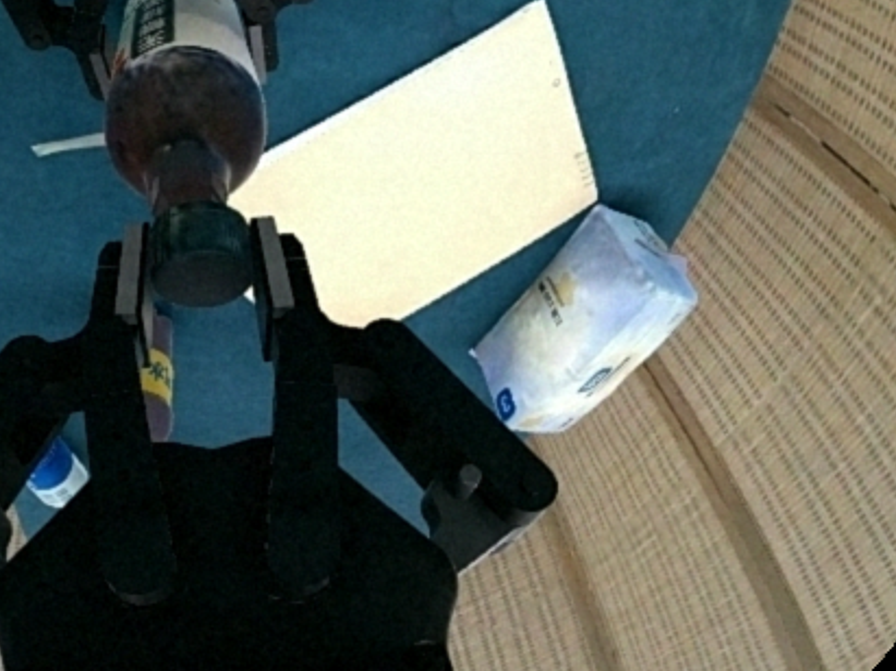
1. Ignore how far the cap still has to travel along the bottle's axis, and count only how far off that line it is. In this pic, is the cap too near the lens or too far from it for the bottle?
Too near
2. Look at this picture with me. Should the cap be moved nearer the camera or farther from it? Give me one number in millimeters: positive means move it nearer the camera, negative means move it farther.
-3.8 mm
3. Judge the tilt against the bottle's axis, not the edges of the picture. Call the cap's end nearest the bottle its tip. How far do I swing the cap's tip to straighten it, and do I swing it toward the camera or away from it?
10°, away from the camera
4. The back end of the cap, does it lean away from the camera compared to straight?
Yes
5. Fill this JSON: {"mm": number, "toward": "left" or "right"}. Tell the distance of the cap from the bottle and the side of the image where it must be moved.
{"mm": 3.3, "toward": "left"}
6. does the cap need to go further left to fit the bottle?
yes
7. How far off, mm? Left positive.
-3.3 mm
